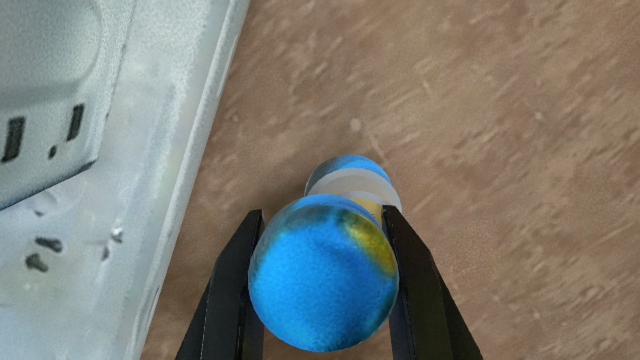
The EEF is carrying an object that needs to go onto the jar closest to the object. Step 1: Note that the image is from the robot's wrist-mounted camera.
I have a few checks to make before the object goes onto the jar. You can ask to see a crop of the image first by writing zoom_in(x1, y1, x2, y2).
zoom_in(150, 90, 420, 360)
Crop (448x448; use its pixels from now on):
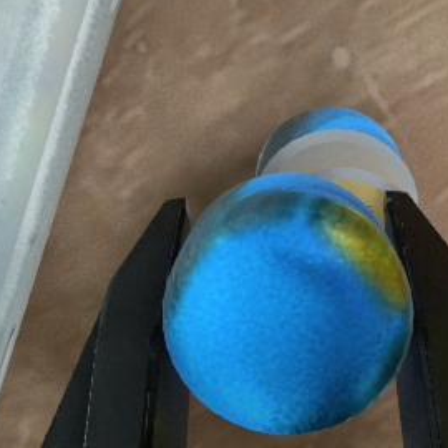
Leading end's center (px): (287, 277)
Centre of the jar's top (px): (341, 243)
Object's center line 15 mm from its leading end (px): (287, 313)
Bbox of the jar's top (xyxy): [263, 168, 420, 314]
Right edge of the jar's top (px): (422, 236)
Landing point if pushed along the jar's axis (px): (287, 247)
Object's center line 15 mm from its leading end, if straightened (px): (288, 325)
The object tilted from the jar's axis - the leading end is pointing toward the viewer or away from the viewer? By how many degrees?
Away, 7°
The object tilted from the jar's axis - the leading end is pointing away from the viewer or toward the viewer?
Away
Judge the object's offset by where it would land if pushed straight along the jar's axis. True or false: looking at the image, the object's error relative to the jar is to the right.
False
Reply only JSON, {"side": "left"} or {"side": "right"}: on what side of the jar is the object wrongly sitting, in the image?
{"side": "left"}
